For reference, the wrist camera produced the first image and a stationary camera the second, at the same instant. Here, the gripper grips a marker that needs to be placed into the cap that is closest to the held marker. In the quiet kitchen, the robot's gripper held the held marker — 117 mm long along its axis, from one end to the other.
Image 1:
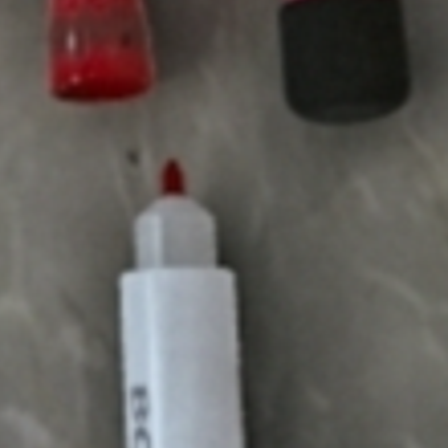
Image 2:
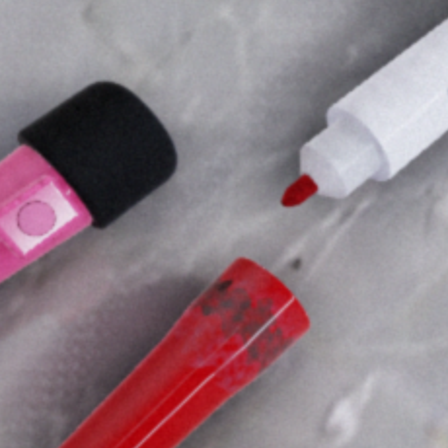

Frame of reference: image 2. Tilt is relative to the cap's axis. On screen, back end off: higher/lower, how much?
Lower, 4°
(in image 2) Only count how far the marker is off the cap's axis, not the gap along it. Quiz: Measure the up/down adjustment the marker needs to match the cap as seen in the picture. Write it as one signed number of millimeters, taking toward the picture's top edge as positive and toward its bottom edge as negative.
-8 mm
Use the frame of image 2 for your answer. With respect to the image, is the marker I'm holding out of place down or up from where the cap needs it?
up
